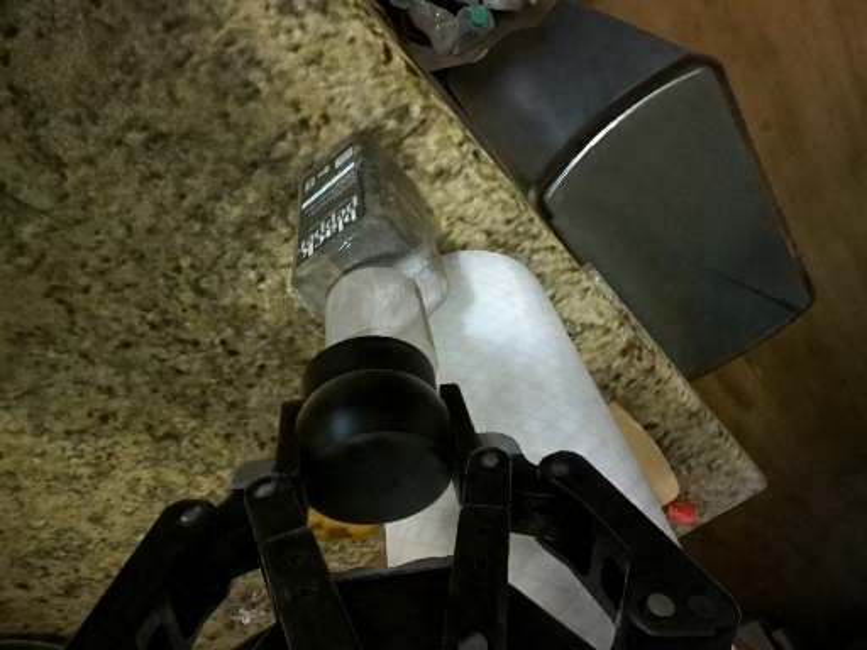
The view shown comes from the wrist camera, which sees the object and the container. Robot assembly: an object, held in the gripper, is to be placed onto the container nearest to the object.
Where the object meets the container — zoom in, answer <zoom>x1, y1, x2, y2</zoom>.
<zoom>290, 270, 570, 550</zoom>
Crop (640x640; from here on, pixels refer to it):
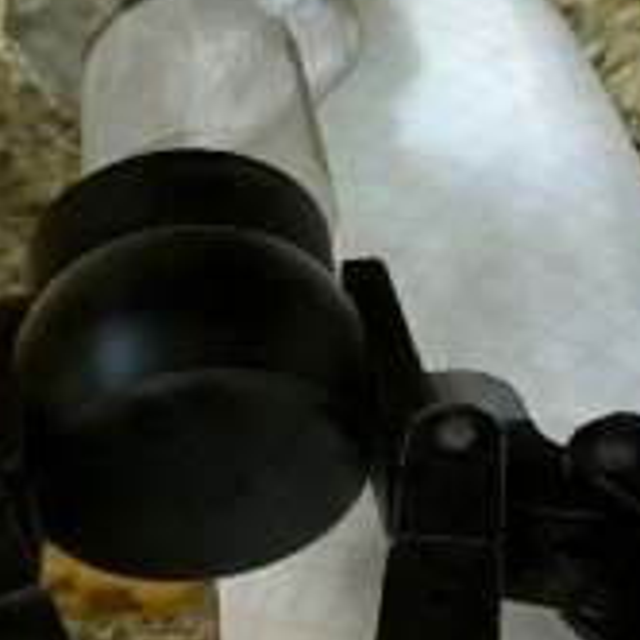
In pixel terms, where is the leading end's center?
[180, 261]
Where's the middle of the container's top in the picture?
[212, 229]
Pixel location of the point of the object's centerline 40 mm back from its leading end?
[202, 479]
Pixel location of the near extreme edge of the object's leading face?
[166, 148]
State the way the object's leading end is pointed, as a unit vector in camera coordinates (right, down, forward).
[-0.16, -0.65, 0.75]
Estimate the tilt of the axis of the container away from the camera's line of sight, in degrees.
41 deg
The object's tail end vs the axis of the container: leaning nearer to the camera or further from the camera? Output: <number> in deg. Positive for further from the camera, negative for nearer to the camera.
5
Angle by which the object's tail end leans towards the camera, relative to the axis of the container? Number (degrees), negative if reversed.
-5
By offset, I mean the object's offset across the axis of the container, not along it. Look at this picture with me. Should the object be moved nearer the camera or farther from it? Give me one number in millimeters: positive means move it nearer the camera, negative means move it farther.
-2 mm
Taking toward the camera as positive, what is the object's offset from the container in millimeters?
2 mm
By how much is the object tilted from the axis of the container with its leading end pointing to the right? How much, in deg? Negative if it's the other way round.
0
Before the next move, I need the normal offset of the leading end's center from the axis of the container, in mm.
6 mm
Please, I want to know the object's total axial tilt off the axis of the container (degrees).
5 deg
